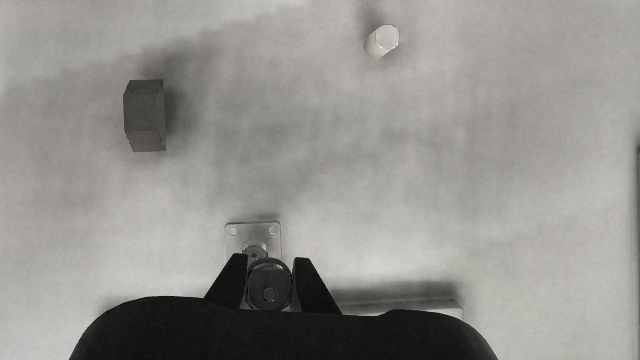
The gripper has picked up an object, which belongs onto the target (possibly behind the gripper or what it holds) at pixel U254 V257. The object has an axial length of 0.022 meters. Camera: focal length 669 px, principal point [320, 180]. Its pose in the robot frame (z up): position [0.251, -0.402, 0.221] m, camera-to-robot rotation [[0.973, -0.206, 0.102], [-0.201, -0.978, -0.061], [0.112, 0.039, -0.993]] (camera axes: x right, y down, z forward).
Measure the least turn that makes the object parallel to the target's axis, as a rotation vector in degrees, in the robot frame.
[3, 0, 0]

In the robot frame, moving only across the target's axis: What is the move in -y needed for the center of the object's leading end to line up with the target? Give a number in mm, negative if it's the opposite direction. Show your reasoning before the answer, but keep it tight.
Move right ≈ -3.7 mm, along [0.98, -0.20, 0.00]
Move down in the image ≈ -6.3 mm, along [-0.20, -0.98, 0.00]
y: -3.7 × -0.2 + -6.3 × -0.98 = 6.9 mm
So: -6.9

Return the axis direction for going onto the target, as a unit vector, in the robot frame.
[0.00, 0.00, -1.00]

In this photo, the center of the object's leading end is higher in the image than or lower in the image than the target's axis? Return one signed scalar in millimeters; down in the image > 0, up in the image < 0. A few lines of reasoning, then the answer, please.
Leading end at [267, 282], target at [254, 257]
Gap along the axis ≈ 5.3 mm
Pushed straight on, it lands at [266, 278]
Its miss has a component of 21.1 px down in the image
Scale that way ≈ 3.37 px/mm
Offset = 21.1 / 3.37 = 6.3 mm
So: 6.3
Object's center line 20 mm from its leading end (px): [269, 293]
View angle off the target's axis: 9°
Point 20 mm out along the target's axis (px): [255, 269]
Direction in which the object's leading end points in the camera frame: [-0.10, 0.00, 0.99]
